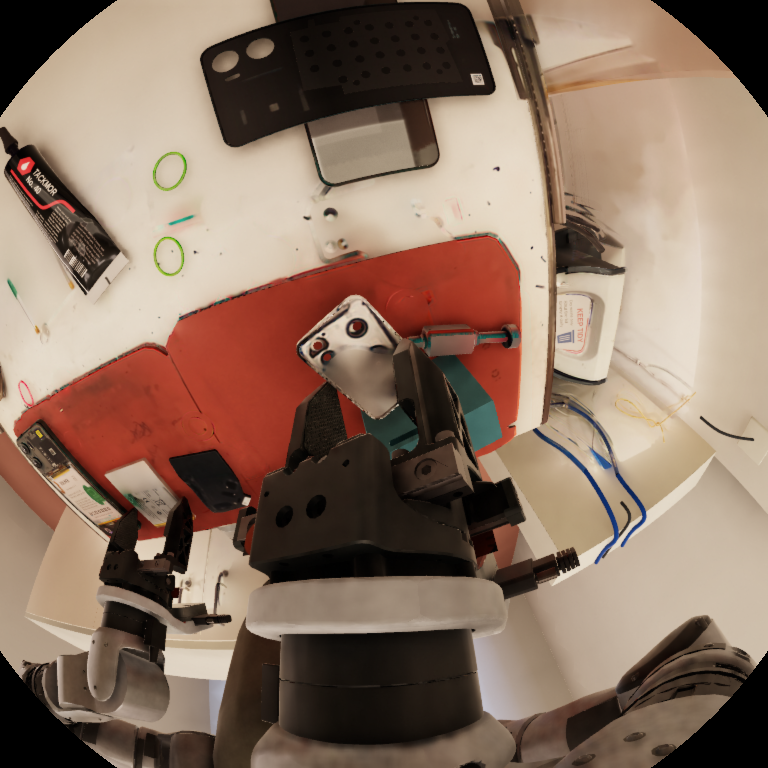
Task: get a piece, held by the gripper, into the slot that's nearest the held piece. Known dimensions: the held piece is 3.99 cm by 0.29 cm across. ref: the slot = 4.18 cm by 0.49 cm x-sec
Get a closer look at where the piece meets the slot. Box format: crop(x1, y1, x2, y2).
crop(310, 230, 560, 480)
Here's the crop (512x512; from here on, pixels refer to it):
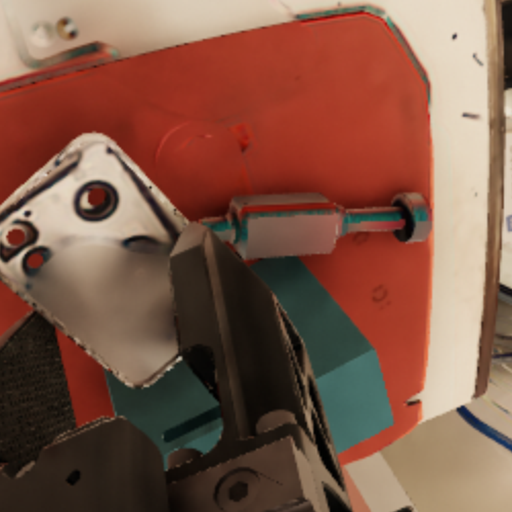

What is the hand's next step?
Tilt the piece's back end 14° right and 3° farther from the camera, pivoting on its leading end. Turn it 4° clockwise, as seen from its back end. Then push it straight in.

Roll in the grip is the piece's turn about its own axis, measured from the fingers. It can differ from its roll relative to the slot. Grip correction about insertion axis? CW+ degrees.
+15°
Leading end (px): (195, 344)
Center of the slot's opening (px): (229, 406)
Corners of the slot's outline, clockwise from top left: (161, 433), (292, 367), (298, 378), (165, 444)
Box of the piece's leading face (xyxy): [142, 297, 250, 391]
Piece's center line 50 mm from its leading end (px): (66, 220)
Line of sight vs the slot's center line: 46°
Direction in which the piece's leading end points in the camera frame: [0.60, 0.57, 0.57]
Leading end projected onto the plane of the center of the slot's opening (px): (227, 406)
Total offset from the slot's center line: 0.5 mm
